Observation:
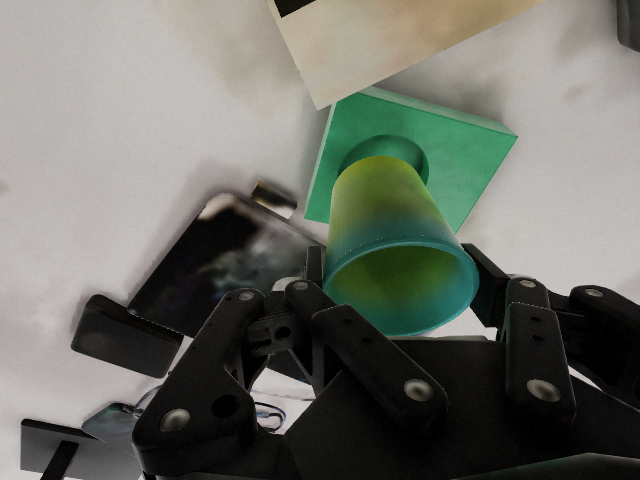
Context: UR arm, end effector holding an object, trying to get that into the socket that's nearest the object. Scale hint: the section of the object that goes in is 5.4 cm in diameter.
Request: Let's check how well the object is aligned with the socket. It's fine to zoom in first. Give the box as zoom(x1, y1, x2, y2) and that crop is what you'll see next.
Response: zoom(260, 80, 510, 330)
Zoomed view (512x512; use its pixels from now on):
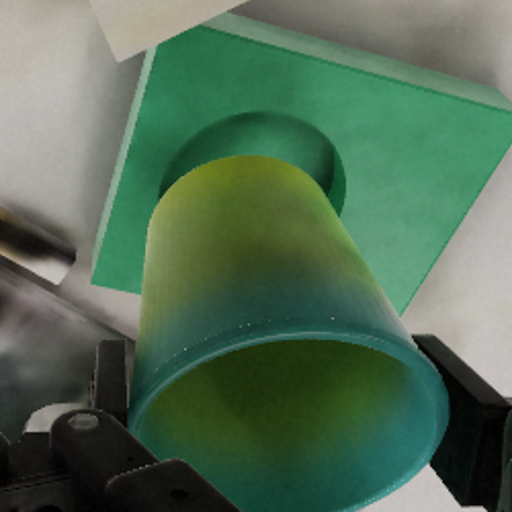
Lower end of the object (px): (237, 232)
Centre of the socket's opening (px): (251, 201)
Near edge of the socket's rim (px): (229, 116)
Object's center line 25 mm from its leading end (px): (249, 288)
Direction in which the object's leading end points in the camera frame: [0.00, -0.69, 0.73]
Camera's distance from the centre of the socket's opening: 22.2 cm
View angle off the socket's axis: 30°
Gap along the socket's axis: 20.9 mm
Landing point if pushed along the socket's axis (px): (229, 197)
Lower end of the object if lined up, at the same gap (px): (261, 237)
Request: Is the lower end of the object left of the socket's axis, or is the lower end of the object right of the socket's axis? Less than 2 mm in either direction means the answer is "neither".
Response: Left
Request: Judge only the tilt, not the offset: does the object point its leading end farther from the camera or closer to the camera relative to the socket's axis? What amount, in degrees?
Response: 5° closer
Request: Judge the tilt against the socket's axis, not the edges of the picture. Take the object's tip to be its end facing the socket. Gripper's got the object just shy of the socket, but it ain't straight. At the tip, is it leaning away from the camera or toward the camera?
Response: Toward
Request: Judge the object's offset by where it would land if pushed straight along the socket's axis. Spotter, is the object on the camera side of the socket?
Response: Yes
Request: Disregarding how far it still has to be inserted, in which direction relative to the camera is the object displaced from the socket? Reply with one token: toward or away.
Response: toward
